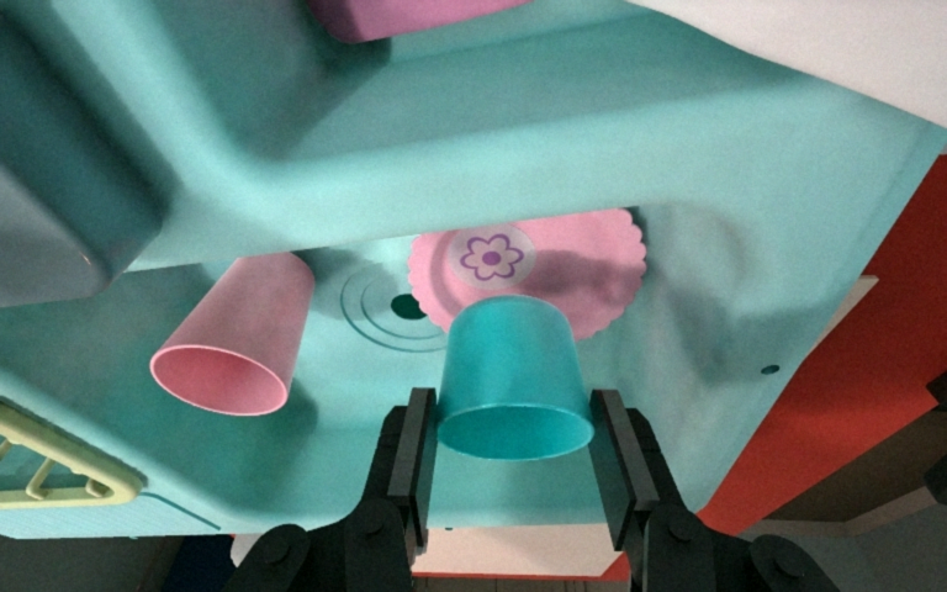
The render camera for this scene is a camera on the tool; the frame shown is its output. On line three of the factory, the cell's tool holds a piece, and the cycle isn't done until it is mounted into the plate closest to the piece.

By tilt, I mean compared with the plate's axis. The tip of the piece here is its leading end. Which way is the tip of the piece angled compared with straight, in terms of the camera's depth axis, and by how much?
Toward the camera, 6°
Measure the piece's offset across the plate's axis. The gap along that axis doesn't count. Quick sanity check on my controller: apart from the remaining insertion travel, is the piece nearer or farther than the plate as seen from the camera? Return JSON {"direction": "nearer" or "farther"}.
{"direction": "farther"}
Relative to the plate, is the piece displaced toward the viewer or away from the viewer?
Away from the viewer
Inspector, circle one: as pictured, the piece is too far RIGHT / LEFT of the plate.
Left
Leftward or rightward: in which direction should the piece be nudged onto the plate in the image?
Rightward
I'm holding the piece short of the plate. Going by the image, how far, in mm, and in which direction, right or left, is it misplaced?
4.9 mm, left
